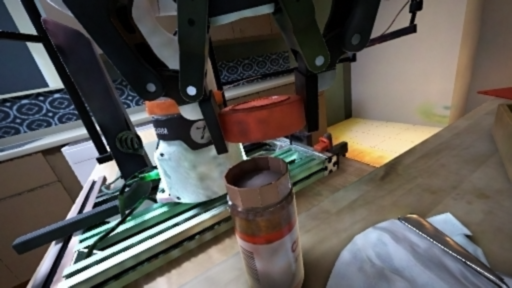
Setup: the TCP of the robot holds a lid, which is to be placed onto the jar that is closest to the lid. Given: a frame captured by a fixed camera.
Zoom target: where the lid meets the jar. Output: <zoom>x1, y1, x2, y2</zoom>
<zoom>200, 40, 360, 200</zoom>
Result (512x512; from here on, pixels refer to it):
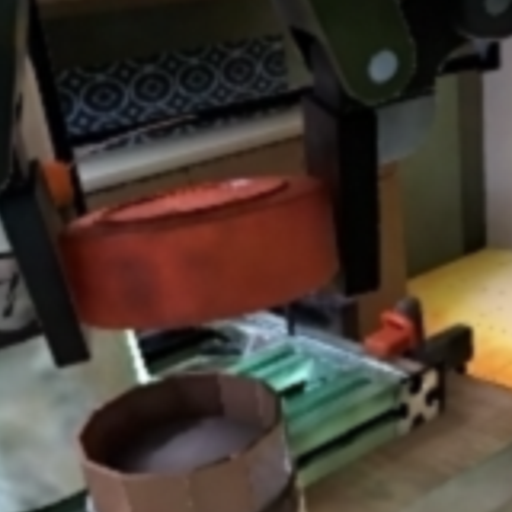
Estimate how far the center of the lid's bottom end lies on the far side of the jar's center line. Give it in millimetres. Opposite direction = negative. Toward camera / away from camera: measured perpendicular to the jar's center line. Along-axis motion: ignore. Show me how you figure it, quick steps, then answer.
Leading end at (203, 284), jar at (177, 416)
Gap along the axis ≈ 31.5 mm
Pushed straight on, it lands at (227, 413)
Its miss has a component of 7.1 px nearer to the camera
Scale that way ≈ 2.02 px/mm
Offset = 7.1 / 2.02 = 3.5 mm
Final answer: -3.5
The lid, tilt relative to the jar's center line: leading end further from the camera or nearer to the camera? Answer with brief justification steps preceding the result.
If it were straight, the lid would be seen about 74° from end-on
It's seen about 76° from end-on
Its rear end leans 76 - 74 = 2° further from the camera, so its leading end points nearer to the camera
Final answer: Nearer
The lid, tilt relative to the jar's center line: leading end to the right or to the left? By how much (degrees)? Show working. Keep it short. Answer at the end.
Leading end at (203, 284)
10 mm back along its center line: (194, 238)
If it were straight, that would be at (194, 238)
The difference has a component of 0.3 px to the right
At about 4.82 px/mm, that's 0.3 / 4.82 = 0.1 mm
Its rear end leans asin(0.1 / 10) = 1° that way, so its leading end points to the left
Final answer: 1° left
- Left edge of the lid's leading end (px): (72, 309)
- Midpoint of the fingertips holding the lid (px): (211, 320)
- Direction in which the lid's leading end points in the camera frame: [0.19, 0.93, 0.31]
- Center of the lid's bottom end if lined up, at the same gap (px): (150, 290)
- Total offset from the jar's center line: 12.0 mm
